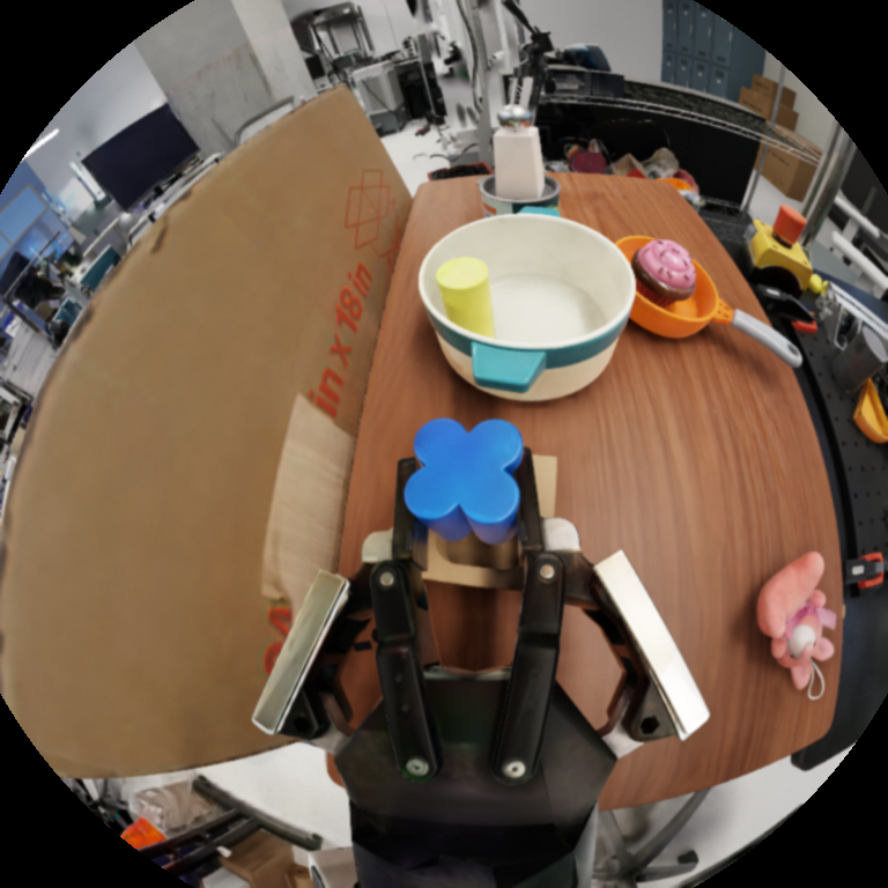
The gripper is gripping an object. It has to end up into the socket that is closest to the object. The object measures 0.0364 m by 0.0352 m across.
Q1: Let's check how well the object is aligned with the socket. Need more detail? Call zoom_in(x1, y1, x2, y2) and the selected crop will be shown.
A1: zoom_in(400, 430, 610, 640)
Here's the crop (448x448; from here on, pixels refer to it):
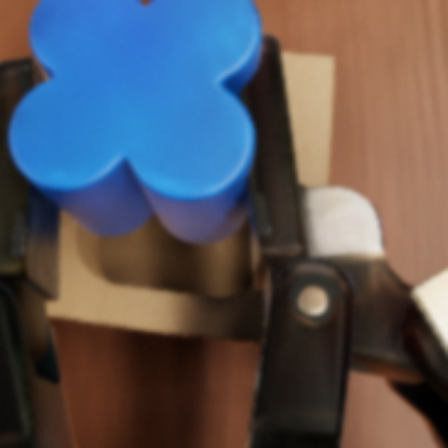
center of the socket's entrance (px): (178, 197)
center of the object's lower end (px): (163, 153)
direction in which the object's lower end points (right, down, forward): [0.19, 0.42, 0.89]
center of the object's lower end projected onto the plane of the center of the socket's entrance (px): (165, 158)
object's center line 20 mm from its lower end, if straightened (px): (151, 123)
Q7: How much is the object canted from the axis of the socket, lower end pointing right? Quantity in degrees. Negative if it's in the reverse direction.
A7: 0
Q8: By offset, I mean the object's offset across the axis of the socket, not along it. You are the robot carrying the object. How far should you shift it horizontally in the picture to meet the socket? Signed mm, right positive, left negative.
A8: +2.5 mm
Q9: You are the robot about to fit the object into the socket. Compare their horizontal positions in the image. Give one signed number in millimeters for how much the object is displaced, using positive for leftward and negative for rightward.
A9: +2.5 mm
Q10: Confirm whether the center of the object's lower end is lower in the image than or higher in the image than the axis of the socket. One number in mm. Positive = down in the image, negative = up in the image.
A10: -8.2
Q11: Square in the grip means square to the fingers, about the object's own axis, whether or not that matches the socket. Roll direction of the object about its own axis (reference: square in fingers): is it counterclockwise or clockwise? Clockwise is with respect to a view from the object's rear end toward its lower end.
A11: clockwise
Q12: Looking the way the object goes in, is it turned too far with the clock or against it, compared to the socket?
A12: Against it
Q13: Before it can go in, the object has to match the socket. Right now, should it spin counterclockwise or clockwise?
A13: clockwise
